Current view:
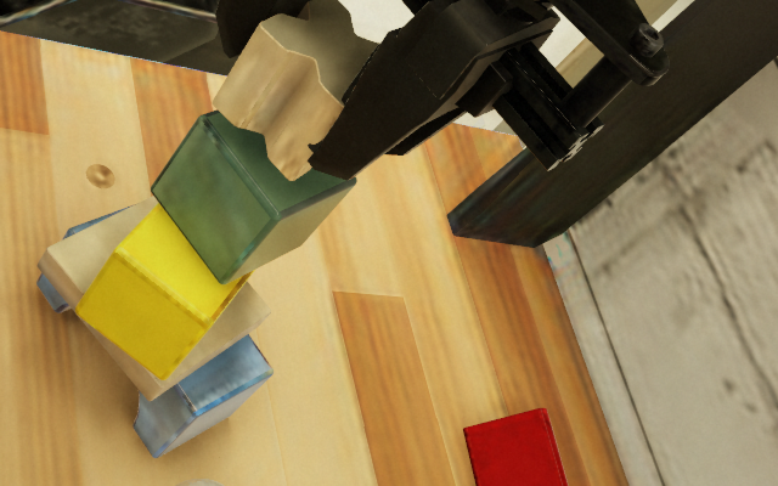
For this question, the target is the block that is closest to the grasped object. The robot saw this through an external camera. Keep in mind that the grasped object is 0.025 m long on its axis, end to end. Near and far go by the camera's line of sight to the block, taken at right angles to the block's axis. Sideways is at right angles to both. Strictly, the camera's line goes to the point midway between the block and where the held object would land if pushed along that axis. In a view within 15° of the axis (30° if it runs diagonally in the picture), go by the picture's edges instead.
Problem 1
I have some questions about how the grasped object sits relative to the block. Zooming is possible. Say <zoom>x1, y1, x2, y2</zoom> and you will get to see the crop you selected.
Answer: <zoom>100, 0, 460, 360</zoom>
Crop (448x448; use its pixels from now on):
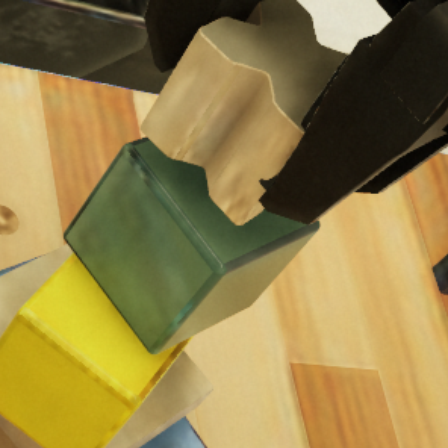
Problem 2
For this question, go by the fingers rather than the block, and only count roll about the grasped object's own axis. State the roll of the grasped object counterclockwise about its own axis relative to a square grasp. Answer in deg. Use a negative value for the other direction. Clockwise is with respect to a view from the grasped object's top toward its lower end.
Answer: 8.9
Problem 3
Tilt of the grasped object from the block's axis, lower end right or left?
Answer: Right
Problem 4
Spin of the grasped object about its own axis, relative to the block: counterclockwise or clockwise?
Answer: Counterclockwise
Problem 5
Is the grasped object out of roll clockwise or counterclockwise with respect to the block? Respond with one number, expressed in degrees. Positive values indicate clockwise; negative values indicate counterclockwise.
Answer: -8.5
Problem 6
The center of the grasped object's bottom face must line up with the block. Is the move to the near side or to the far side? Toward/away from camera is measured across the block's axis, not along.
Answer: Far side
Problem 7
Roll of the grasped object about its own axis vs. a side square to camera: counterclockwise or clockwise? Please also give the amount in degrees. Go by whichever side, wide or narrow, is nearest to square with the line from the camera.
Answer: 15.2° clockwise
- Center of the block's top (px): [227, 184]
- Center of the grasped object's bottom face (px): [229, 151]
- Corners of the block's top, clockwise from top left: [122, 141], [232, 103], [326, 224], [222, 273]
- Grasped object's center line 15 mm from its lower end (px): [267, 96]
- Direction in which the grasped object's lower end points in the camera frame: [-0.49, 0.55, 0.68]
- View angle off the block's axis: 48.0°
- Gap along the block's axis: 8.1 mm
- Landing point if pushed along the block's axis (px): [208, 178]
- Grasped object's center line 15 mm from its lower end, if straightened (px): [270, 98]
